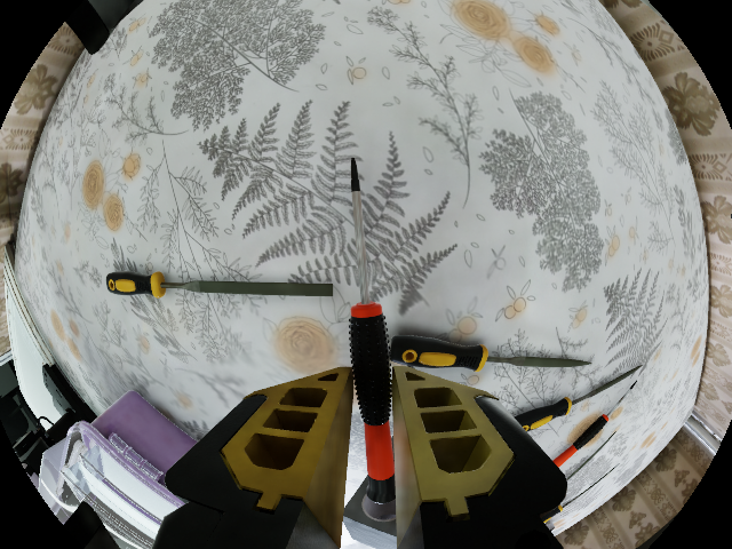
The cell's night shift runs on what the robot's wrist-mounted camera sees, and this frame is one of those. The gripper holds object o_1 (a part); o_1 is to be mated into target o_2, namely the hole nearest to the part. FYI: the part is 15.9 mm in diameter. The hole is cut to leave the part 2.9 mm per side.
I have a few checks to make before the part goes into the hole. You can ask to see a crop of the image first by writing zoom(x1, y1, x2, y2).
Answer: zoom(300, 379, 470, 549)
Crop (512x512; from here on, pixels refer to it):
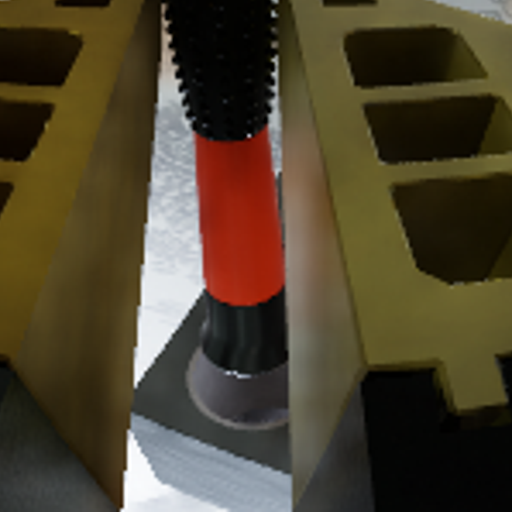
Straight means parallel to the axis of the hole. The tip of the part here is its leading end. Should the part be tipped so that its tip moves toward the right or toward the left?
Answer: Its tip should move toward the right.
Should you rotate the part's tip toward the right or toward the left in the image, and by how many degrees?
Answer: Toward the right, 2.3°
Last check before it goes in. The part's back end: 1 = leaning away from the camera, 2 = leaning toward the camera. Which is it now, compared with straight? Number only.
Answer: 1
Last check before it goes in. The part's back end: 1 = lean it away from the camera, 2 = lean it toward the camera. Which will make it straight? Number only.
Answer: 2
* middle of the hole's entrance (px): (255, 373)
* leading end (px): (250, 343)
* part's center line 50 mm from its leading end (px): (228, 109)
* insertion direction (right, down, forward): [0.11, 0.96, 0.25]
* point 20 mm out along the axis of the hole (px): (247, 321)
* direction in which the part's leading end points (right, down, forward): [0.09, 0.99, 0.09]
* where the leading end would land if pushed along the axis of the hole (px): (257, 382)
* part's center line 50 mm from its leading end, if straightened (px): (219, 150)
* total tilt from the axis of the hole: 9.4°
